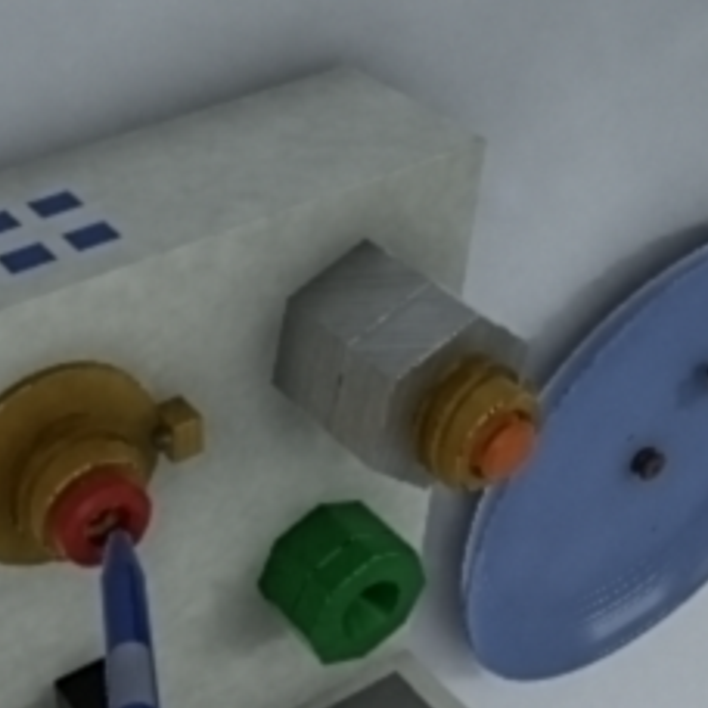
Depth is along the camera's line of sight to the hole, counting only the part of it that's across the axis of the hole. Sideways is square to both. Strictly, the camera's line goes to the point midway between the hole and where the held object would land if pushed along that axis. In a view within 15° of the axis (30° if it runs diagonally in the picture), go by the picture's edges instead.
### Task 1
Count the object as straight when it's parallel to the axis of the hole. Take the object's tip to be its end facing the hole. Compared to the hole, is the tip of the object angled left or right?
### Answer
Right.
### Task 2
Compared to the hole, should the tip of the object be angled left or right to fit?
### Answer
Left.
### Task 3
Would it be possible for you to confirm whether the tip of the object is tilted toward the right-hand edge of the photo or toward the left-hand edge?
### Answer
It is tilted toward the right-hand edge.
